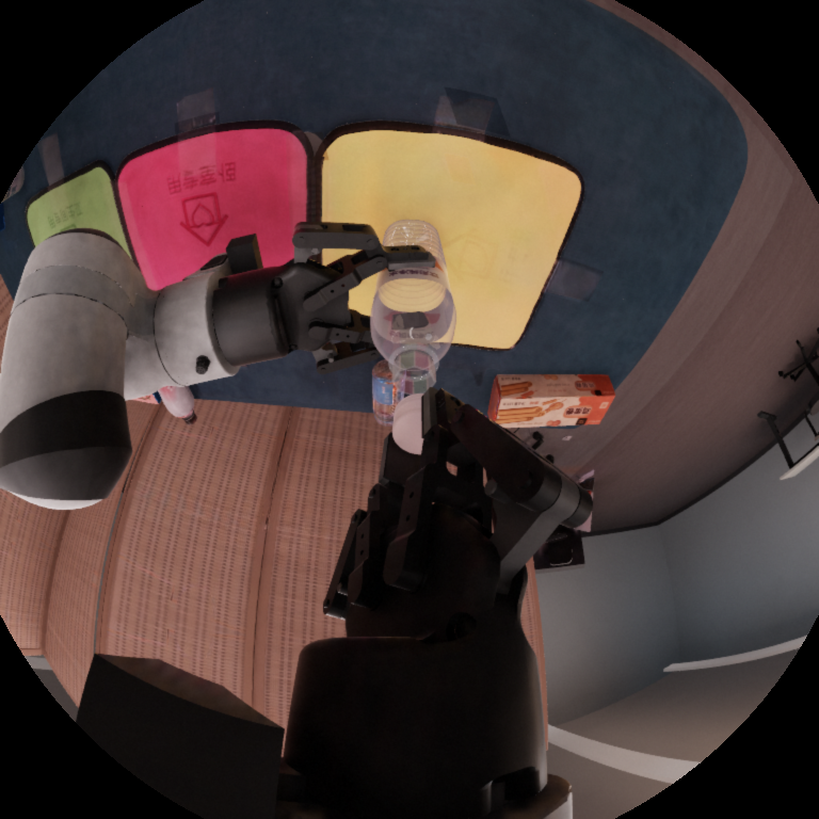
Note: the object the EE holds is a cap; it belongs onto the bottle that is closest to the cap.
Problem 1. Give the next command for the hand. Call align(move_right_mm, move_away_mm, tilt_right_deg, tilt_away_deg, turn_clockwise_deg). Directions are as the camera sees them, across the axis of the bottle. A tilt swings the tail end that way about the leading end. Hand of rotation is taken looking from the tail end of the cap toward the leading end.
align(-3.9, -10.2, 2, 16, 0)
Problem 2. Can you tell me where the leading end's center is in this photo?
[421, 416]
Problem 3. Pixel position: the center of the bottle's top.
[414, 381]
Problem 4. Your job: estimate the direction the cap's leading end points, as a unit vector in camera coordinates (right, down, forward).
[0.04, -0.58, 0.81]
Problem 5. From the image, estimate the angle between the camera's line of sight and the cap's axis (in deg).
37°
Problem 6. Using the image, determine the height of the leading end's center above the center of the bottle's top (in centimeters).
1.8 cm
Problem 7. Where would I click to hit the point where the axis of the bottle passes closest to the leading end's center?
[414, 405]
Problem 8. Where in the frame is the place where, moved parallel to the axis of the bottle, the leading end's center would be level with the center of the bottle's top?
[420, 392]
